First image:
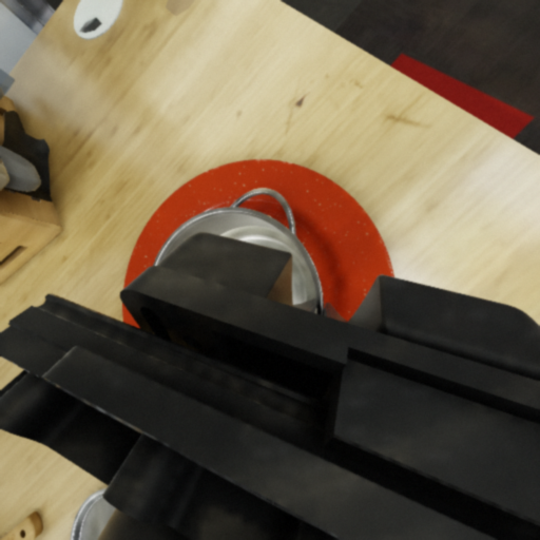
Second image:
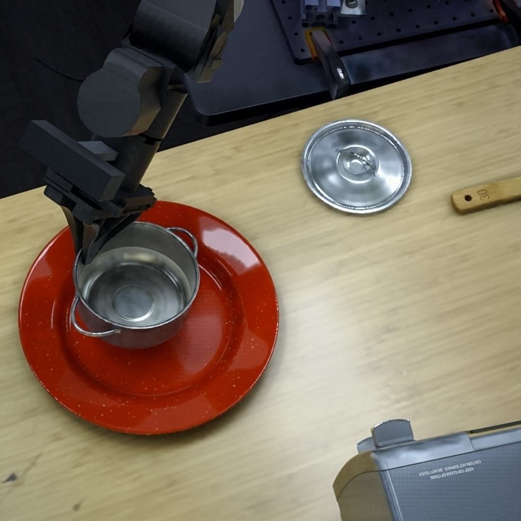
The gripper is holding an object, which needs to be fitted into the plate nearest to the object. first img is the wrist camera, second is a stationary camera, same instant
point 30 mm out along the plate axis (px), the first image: (223, 296)
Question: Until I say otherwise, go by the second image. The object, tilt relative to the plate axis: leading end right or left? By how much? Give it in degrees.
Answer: 4° left
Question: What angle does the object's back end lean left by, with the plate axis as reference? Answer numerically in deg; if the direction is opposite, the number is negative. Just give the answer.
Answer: -4
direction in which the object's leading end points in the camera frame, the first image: [0.29, 0.01, 0.96]
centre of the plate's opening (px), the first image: (238, 296)
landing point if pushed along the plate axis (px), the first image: (256, 295)
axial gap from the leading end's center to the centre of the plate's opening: 5.0 mm
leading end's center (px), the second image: (133, 302)
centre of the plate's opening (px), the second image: (149, 310)
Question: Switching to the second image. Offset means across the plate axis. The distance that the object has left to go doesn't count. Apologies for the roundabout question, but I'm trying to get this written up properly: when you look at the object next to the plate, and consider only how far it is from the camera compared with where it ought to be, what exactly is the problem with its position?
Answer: It's too far from the camera
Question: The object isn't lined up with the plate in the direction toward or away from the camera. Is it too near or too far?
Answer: Too far
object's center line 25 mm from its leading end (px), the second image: (134, 289)
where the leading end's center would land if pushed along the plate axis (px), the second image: (133, 305)
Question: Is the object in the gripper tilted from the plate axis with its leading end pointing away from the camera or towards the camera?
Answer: towards
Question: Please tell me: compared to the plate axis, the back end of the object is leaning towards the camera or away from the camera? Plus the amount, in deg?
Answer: 5° away
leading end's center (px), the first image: (255, 295)
